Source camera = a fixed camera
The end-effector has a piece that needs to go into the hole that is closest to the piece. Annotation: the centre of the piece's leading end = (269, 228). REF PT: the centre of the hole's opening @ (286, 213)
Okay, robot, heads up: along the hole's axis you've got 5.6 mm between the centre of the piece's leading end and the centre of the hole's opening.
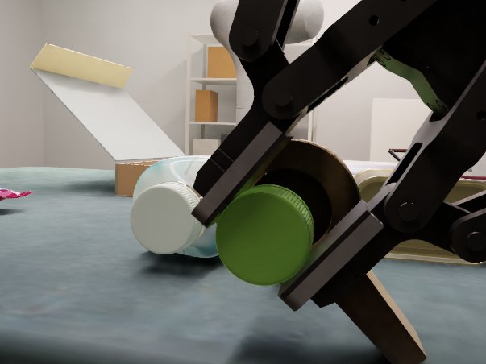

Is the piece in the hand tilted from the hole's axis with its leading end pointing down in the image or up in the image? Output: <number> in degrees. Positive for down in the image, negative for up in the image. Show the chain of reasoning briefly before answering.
Leading end at (269, 228)
10 mm back along its center line: (264, 235)
If it were straight, that would be at (264, 235)
The difference has a component of 0.5 px down in the image
At about 3.14 px/mm, that's 0.5 / 3.14 = 0.2 mm
Its rear end leans asin(0.2 / 10) = 1° that way, so its leading end points up in the image
Answer: -1
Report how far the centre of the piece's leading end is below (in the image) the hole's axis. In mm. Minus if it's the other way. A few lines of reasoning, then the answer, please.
Leading end at (269, 228), hole at (286, 213)
Gap along the axis ≈ 5.6 mm
Pushed straight in, it lands at (271, 225)
Its miss has a component of 13.1 px down in the image
Scale that way ≈ 2.85 px/mm
Offset = 13.1 / 2.85 = 4.6 mm
Answer: 4.6
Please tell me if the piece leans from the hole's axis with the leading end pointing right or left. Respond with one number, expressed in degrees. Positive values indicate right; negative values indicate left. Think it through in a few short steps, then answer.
Leading end at (269, 228)
10 mm back along its center line: (264, 235)
If it were straight, that would be at (264, 235)
The difference has a component of 0.1 px right
At about 3.15 px/mm, that's 0.1 / 3.15 = 0.0 mm
Its rear end leans asin(0.0 / 10) = 0° that way
Answer: 0
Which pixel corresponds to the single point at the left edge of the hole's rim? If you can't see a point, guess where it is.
(242, 211)
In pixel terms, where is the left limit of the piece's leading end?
(225, 227)
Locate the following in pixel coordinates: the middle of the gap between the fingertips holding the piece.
(261, 240)
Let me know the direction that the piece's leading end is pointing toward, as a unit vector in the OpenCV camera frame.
[0.17, -0.10, 0.98]
